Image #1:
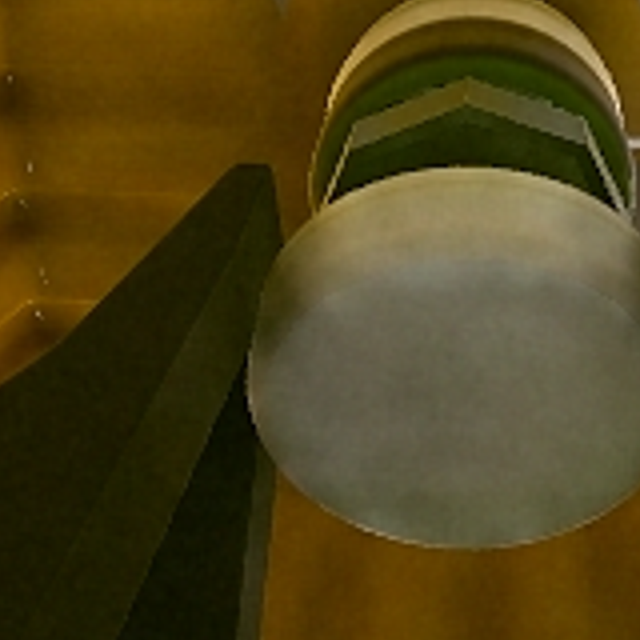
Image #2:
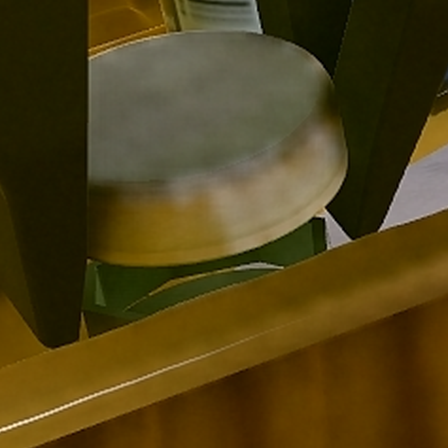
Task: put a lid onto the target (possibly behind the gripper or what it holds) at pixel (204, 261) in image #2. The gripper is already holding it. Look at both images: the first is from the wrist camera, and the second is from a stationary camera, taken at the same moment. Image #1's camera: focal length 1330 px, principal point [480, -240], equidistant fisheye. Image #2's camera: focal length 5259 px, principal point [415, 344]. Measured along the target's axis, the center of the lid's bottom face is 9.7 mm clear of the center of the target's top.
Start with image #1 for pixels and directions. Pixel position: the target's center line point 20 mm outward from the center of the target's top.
[470, 385]

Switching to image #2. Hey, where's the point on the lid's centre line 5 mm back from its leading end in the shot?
[181, 140]

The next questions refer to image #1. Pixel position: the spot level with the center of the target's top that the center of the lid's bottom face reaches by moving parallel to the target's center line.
[469, 277]

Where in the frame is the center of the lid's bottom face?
[468, 336]

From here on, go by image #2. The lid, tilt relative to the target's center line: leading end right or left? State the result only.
left

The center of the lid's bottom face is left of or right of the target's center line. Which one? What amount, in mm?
0.4 mm right

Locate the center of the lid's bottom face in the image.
[189, 183]

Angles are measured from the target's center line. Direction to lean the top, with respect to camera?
Away from the camera.

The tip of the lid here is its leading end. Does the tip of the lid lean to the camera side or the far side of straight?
It leans to the far side, by 8°.

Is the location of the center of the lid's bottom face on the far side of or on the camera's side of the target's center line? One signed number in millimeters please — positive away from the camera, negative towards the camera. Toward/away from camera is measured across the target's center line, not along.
-2.2

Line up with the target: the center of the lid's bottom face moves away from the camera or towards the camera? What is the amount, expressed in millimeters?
2.2 mm away

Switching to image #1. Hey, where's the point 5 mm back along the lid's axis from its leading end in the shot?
[467, 378]

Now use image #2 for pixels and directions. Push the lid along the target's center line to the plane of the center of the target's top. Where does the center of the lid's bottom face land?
[210, 269]

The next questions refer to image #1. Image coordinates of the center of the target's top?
[471, 254]

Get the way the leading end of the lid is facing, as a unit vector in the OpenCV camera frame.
[0.00, -0.27, 0.96]

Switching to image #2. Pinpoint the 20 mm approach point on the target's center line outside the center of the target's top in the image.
[161, 82]

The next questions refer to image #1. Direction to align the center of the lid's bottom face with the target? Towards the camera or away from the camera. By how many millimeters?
2.3 mm towards
